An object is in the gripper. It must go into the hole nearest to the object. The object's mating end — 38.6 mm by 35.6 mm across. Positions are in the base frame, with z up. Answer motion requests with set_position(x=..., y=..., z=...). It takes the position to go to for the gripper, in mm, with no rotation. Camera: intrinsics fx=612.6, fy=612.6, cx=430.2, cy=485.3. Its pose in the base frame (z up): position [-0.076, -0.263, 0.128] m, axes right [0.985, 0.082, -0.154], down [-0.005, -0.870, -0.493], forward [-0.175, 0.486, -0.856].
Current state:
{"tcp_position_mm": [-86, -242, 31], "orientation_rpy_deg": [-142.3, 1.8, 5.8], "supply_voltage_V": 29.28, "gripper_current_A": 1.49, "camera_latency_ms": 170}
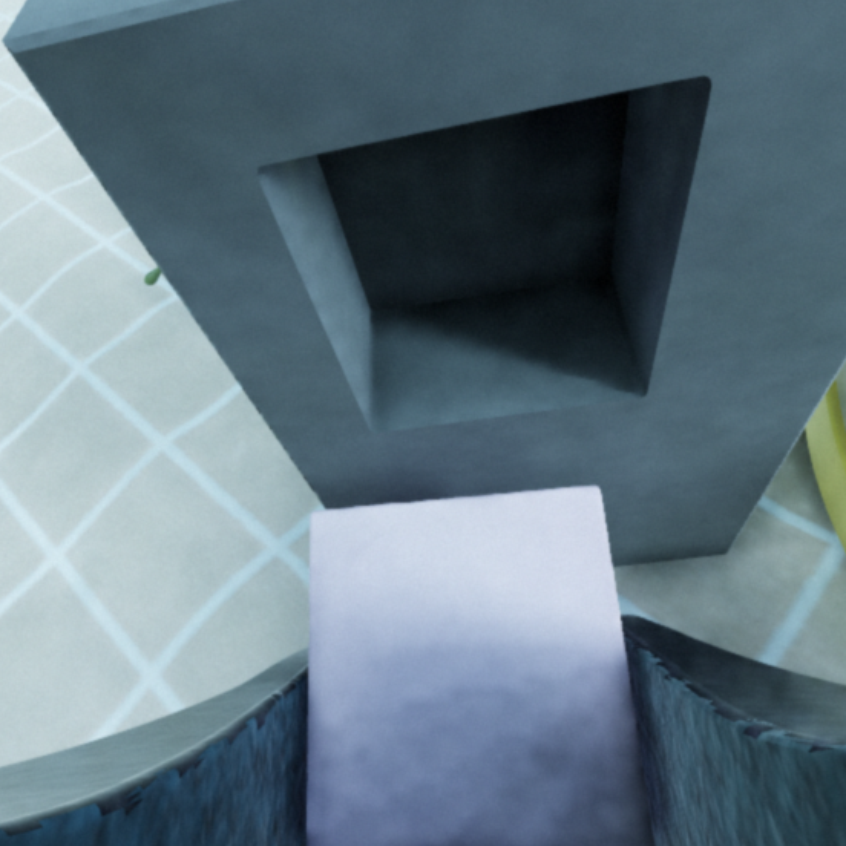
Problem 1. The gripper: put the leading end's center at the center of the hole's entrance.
set_position(x=-79, y=-232, z=66)
